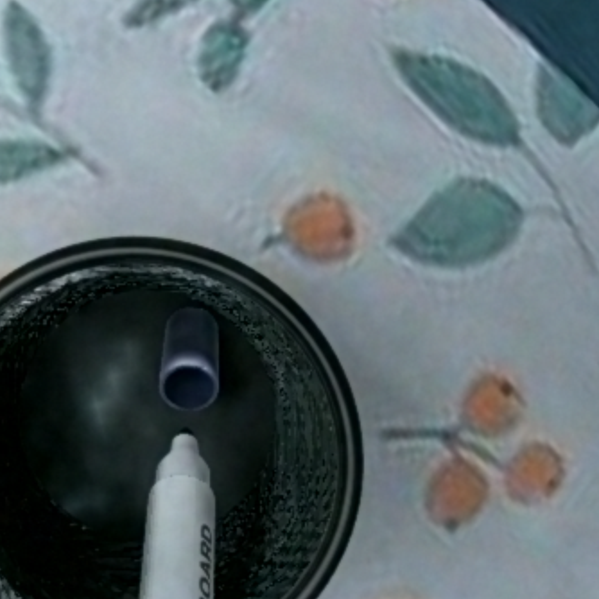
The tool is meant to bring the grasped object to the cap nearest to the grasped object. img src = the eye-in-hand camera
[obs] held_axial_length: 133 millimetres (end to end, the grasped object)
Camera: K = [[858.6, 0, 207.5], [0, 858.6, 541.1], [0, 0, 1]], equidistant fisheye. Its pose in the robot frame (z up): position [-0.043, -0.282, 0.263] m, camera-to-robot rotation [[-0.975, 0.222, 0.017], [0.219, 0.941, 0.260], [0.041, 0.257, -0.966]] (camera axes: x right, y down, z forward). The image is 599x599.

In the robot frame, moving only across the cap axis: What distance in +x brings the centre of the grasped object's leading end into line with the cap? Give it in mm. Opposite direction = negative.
-0.7

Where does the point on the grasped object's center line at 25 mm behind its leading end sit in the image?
(181, 496)

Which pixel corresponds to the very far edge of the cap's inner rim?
(187, 408)

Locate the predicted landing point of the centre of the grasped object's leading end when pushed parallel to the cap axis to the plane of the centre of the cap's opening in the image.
(187, 393)

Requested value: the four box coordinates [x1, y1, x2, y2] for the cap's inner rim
[163, 367, 214, 408]

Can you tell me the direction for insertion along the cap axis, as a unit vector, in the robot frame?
[-0.16, -0.50, -0.85]

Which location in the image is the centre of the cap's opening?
(188, 388)

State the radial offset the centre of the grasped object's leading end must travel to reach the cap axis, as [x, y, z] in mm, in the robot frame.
[-0.7, -1.4, 0.9]

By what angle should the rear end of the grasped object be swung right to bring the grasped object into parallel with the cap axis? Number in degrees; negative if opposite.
0

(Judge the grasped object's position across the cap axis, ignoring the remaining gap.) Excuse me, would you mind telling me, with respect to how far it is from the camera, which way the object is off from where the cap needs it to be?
Too far from the camera

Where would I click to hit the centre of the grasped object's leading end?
(185, 429)

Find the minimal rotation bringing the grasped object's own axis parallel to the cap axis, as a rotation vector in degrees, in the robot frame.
[0, 0, 0]

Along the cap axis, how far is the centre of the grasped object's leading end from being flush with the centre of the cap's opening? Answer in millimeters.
15.2 mm
